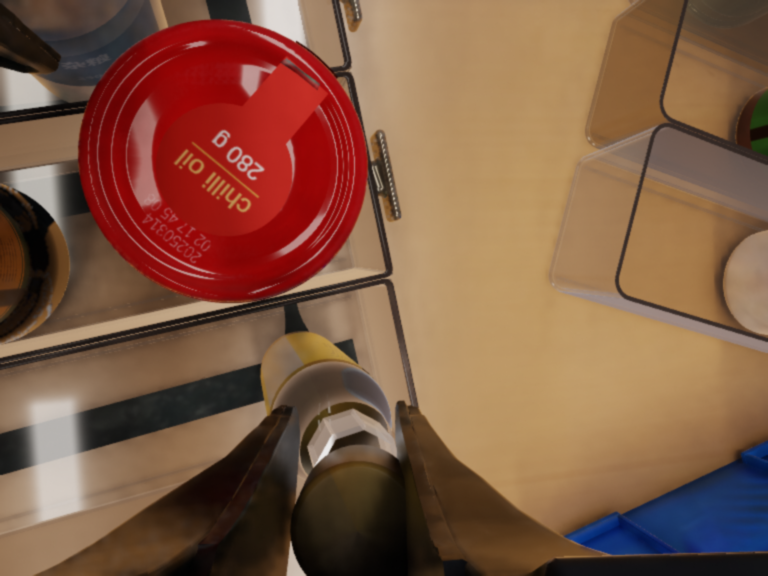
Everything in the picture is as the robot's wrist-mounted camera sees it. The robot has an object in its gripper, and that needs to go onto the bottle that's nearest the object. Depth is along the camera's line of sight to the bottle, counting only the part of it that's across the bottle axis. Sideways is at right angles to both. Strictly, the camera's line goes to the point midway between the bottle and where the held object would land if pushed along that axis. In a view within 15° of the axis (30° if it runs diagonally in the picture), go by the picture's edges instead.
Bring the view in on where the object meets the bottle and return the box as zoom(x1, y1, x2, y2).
zoom(220, 346, 450, 576)
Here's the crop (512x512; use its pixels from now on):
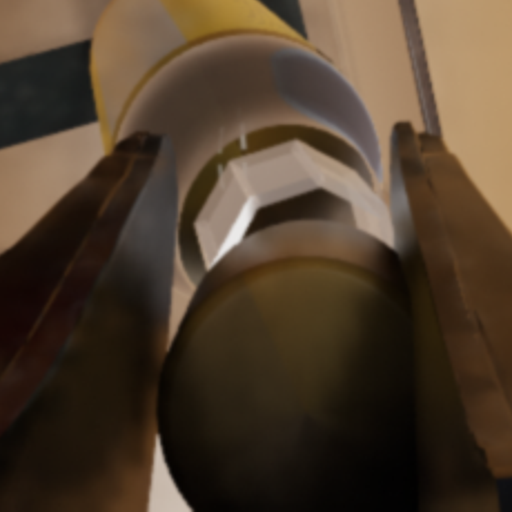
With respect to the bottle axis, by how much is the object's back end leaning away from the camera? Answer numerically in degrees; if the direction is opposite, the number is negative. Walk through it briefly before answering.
Leading end at (310, 351)
10 mm back along its center line: (308, 381)
If it were straight, that would be at (330, 391)
The difference has a component of 19.0 px nearer to the camera
At about 9.83 px/mm, that's 19.0 / 9.83 = 1.9 mm
Its back end leans asin(1.9 / 10) = 11° that way, so its leading end points further from the camera
Answer: -11
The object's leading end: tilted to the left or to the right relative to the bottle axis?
right
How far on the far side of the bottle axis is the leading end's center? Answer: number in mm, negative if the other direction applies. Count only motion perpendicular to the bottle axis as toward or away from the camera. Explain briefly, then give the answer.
Leading end at (310, 351), bottle at (310, 272)
Gap along the axis ≈ 3.8 mm
Pushed straight on, it lands at (303, 337)
Its miss has a component of 52.1 px further from the camera
Scale that way ≈ 8.95 px/mm
Offset = 52.1 / 8.95 = 5.8 mm
Answer: 5.8
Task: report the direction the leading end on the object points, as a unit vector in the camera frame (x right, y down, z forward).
[-0.02, 0.07, 1.00]
